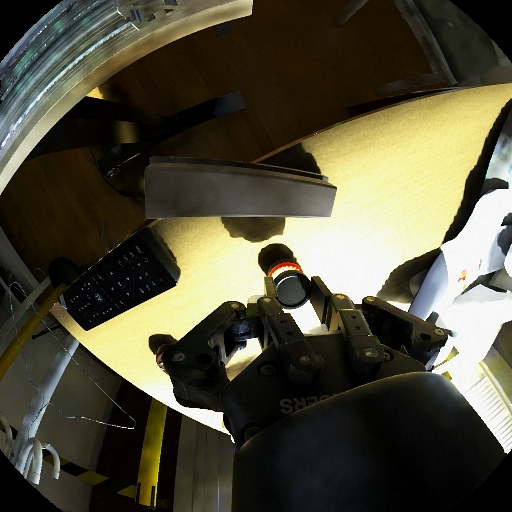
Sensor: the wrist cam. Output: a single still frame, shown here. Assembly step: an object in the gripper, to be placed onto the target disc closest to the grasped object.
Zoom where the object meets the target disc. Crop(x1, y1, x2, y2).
crop(220, 230, 320, 330)
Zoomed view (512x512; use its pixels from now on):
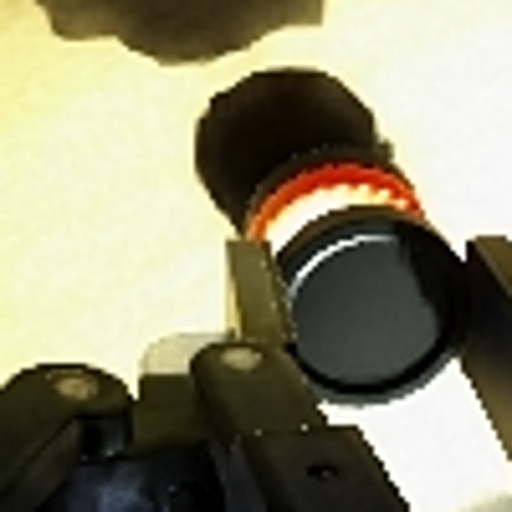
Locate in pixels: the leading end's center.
(362, 298)
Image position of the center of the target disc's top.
(342, 262)
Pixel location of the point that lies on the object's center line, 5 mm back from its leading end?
(368, 313)
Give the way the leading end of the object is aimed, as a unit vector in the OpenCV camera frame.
[-0.03, -0.30, 0.95]
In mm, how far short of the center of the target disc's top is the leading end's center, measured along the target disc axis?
18.2 mm
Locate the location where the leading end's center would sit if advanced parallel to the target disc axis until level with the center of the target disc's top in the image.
(342, 233)
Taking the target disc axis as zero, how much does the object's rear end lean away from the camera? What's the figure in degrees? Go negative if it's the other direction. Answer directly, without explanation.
-11
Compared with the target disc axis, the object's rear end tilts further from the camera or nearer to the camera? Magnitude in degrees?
nearer, 11°
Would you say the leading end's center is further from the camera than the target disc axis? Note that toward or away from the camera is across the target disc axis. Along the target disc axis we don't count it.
no
